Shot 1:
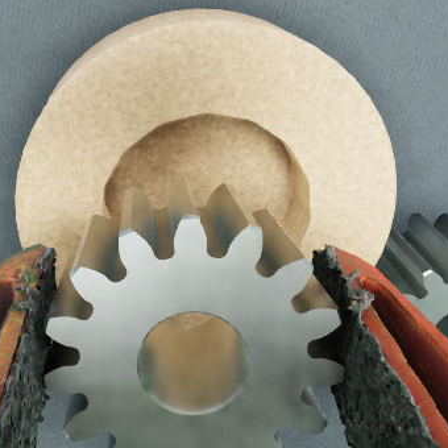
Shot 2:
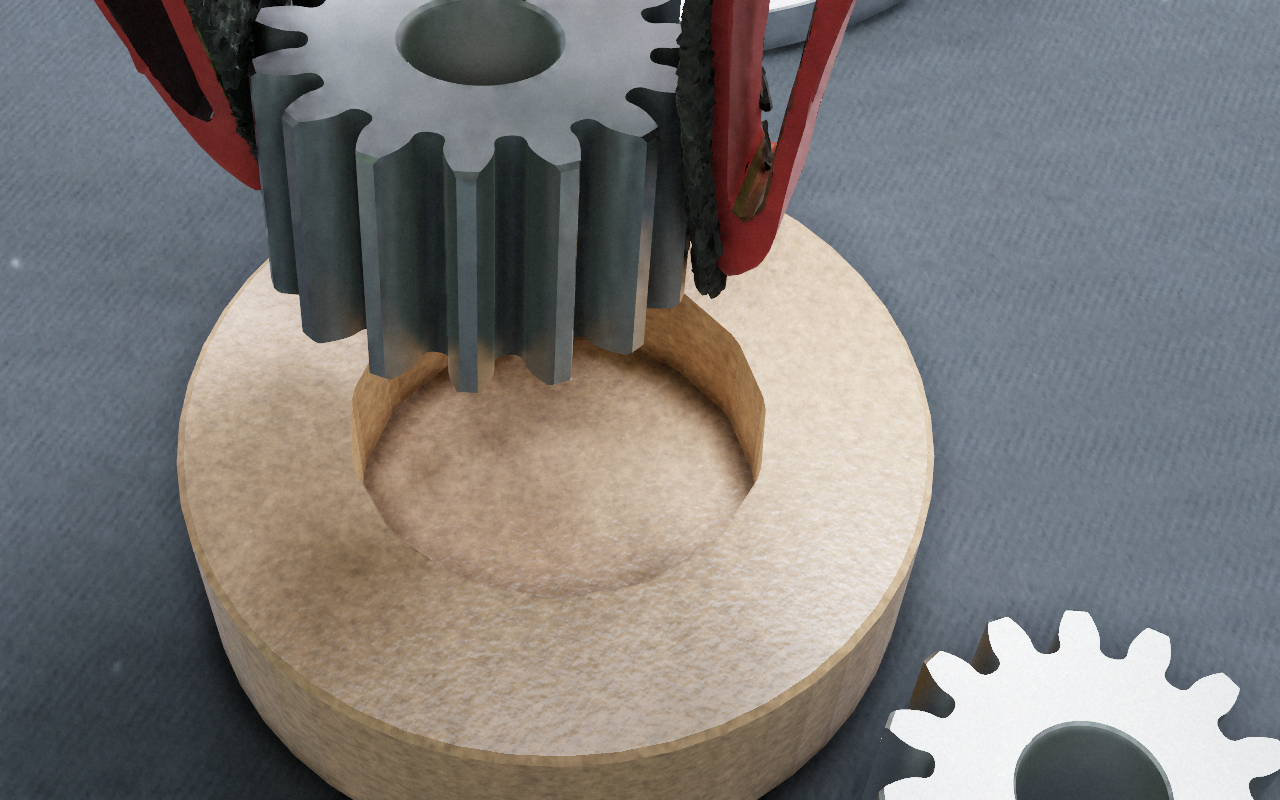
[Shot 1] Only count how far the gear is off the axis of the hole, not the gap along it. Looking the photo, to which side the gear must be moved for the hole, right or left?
Right

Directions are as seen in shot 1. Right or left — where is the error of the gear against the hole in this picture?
Left

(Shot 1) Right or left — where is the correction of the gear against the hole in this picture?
Right

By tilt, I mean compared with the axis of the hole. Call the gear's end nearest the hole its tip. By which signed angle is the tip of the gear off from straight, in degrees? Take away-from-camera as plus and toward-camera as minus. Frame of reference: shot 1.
+10°

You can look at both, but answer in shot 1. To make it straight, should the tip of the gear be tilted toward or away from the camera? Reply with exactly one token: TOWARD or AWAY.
TOWARD

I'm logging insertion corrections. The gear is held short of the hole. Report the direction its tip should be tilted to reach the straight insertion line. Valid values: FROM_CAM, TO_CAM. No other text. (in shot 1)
TO_CAM
